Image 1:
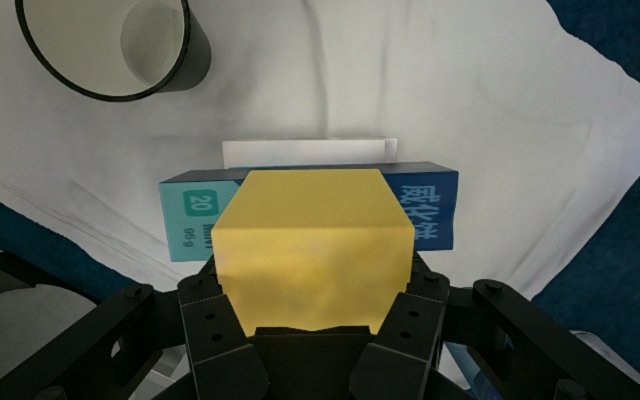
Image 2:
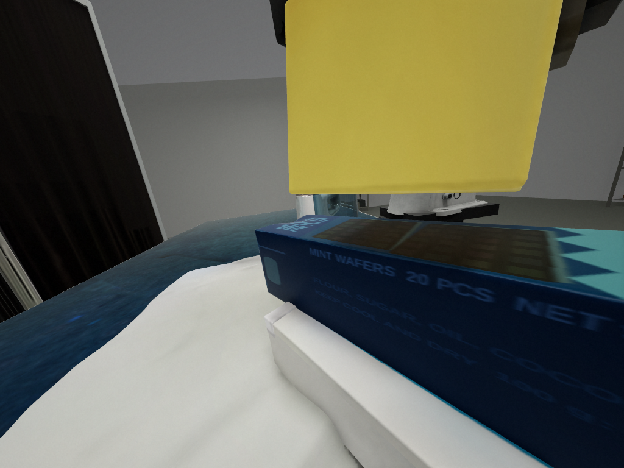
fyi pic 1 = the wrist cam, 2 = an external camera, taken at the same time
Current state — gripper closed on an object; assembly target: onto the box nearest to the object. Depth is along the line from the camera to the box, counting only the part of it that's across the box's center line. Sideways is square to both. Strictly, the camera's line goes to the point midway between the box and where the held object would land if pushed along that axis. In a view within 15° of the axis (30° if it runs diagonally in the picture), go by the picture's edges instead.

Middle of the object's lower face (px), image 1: [315, 226]
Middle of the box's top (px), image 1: [311, 218]
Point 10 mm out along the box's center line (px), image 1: [311, 223]
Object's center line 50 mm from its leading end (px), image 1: [314, 278]
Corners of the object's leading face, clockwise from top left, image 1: [249, 169], [378, 168], [371, 276], [260, 277]
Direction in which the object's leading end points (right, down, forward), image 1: [-0.01, -0.37, 0.93]
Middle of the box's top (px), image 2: [407, 233]
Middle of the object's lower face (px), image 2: [402, 193]
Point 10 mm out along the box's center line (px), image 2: [407, 211]
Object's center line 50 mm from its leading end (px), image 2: [412, 59]
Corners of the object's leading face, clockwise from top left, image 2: [288, 195], [525, 188], [520, 191], [370, 194]
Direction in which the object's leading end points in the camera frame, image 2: [0.01, 0.98, 0.19]
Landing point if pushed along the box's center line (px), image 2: [401, 232]
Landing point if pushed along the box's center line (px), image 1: [314, 217]
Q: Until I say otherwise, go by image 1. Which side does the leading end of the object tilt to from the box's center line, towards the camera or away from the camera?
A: Towards
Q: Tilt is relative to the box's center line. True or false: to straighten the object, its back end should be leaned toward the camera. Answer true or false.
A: true
